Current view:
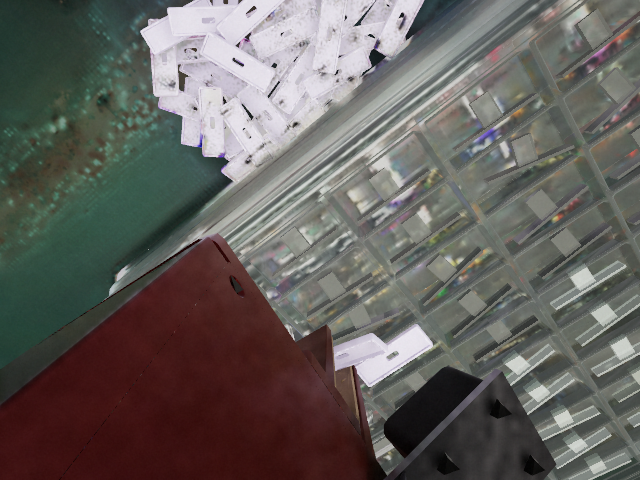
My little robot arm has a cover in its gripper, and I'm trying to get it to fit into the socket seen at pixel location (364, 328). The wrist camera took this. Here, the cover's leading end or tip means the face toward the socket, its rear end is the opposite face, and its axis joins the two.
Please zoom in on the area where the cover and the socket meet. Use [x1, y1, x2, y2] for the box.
[190, 150, 470, 430]
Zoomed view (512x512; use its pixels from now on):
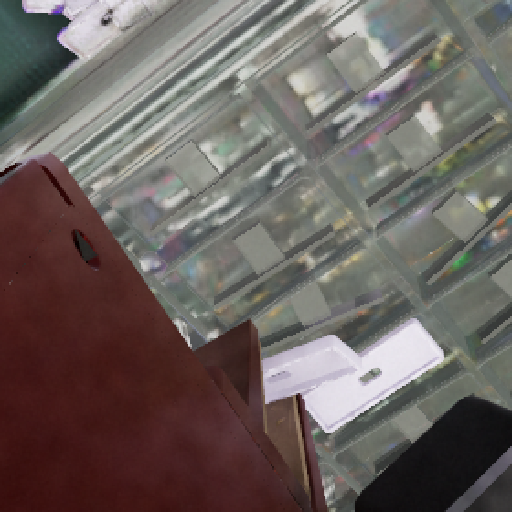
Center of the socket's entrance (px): [319, 326]
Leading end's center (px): [277, 370]
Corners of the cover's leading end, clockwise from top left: [196, 382], [333, 332], [363, 357], [229, 404]
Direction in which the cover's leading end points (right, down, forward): [0.03, -0.71, 0.71]
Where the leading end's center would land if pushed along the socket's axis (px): [271, 331]

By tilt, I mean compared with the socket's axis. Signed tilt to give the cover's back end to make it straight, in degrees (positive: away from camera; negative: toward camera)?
-20°

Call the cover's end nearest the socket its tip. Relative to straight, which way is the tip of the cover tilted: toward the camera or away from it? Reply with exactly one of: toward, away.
toward

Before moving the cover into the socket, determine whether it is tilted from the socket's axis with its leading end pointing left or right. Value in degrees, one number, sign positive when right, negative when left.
+9

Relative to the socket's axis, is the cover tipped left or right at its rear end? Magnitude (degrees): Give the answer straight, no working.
Left, 9 degrees
